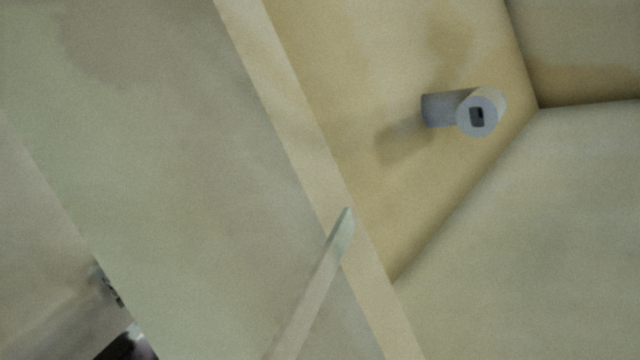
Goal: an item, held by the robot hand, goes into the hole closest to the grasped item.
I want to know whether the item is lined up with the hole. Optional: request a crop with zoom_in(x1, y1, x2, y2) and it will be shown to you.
zoom_in(220, 0, 530, 310)
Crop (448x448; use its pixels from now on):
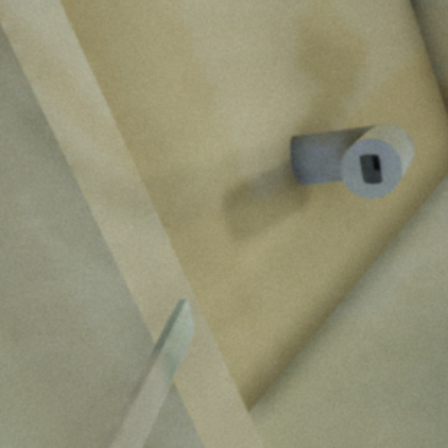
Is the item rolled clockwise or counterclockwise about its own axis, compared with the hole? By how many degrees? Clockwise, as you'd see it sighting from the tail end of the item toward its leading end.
1 deg counterclockwise
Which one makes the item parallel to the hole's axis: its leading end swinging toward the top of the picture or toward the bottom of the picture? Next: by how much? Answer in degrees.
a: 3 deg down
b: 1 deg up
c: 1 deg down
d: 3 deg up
a
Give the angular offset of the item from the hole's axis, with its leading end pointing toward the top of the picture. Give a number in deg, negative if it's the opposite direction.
+3
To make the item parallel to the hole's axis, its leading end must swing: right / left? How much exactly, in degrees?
5 deg right
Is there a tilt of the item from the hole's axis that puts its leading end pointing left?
Yes
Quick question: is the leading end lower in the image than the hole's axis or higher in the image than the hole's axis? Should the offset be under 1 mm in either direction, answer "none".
Higher
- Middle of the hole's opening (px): (370, 169)
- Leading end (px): (186, 315)
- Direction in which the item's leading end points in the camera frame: [0.22, -0.27, 0.94]
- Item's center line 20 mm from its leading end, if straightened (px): (137, 362)
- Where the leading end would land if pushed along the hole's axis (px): (354, 156)
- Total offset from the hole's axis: 5.5 mm
